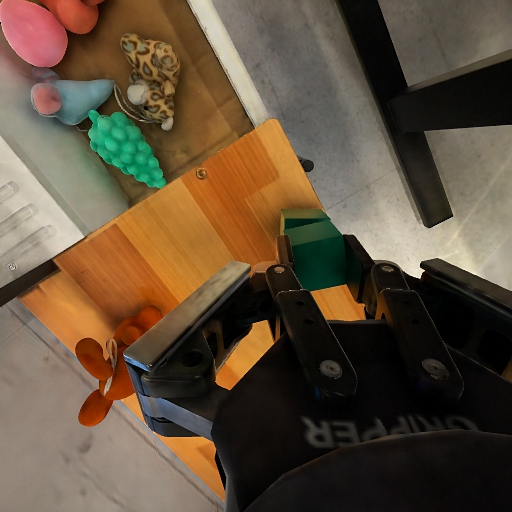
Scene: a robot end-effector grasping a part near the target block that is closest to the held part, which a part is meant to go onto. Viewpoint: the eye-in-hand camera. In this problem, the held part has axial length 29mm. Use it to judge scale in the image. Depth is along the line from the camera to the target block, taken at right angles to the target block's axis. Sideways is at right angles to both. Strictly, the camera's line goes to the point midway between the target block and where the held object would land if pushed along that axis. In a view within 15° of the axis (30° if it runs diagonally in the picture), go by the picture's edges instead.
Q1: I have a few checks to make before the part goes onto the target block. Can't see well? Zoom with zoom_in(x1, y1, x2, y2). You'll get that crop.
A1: zoom_in(240, 190, 350, 300)
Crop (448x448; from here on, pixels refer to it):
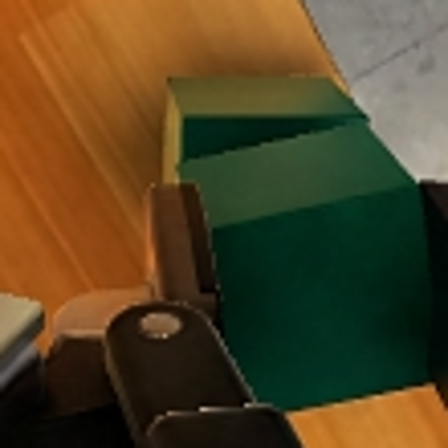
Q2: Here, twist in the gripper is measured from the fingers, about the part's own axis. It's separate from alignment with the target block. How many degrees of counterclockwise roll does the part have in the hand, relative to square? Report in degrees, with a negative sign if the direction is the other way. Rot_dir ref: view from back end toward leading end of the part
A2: +12
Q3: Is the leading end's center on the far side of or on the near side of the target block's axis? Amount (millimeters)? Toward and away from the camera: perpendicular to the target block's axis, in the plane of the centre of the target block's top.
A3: 2 mm to the far side
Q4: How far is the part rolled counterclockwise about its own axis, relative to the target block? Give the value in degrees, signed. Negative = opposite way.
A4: +13
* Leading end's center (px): (284, 230)
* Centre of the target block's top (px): (270, 207)
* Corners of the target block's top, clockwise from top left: (180, 115), (371, 115), (354, 293), (174, 294)
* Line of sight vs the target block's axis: 21 degrees
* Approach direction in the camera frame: [0.00, -0.37, 0.93]
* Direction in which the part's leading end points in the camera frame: [0.00, -0.39, 0.92]
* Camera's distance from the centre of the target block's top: 19.0 cm
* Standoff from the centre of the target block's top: 7 mm
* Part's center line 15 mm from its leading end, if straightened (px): (302, 267)
